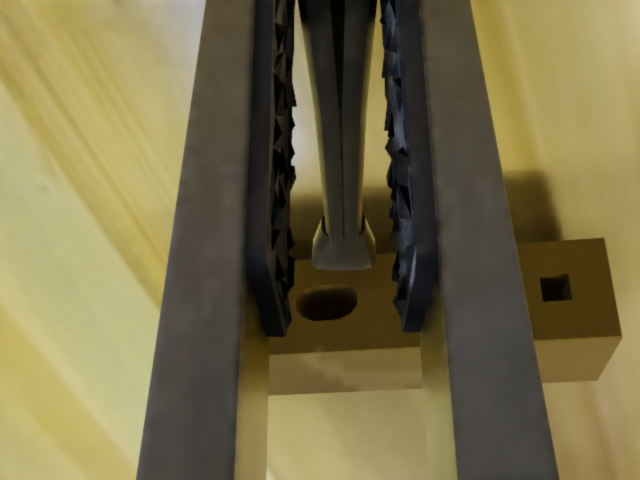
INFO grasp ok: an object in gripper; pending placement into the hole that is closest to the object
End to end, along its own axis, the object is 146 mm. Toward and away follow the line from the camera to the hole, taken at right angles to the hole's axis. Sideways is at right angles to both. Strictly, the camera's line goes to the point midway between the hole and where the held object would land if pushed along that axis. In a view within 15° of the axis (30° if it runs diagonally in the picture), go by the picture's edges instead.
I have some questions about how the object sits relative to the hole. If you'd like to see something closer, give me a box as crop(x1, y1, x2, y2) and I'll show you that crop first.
crop(190, 80, 470, 360)
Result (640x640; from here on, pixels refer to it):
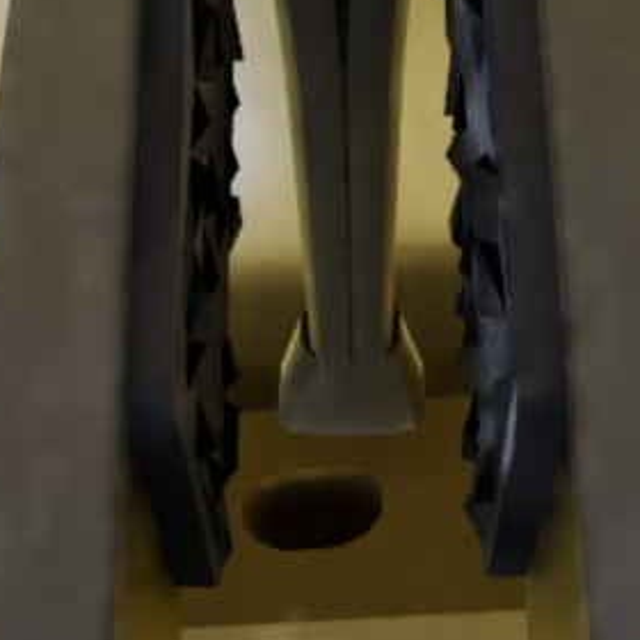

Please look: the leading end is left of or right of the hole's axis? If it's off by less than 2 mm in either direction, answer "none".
right

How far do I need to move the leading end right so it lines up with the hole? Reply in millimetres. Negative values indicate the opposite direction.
-7.0

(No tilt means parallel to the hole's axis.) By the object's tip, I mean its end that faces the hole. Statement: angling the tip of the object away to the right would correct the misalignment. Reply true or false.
true

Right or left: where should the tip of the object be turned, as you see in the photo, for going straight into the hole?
right

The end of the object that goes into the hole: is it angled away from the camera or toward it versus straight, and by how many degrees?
Toward the camera, 9°

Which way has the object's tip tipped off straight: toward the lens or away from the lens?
Toward the lens, by 9°.

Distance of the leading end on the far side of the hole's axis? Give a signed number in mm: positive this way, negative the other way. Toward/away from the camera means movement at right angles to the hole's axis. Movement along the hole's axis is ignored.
-4.2

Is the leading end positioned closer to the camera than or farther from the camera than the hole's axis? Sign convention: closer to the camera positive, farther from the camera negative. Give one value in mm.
4.2

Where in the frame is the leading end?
(352, 417)

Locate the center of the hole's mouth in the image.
(312, 508)

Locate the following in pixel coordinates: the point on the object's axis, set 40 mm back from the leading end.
(345, 88)

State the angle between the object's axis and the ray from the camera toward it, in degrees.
36 degrees

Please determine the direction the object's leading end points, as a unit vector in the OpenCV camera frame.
[0.04, 0.61, 0.79]

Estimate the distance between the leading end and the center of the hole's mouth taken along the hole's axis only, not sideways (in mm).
25.9 mm

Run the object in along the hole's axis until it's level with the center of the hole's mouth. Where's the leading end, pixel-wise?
(389, 517)

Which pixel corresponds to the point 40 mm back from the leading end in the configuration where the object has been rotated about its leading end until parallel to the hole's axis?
(268, 188)
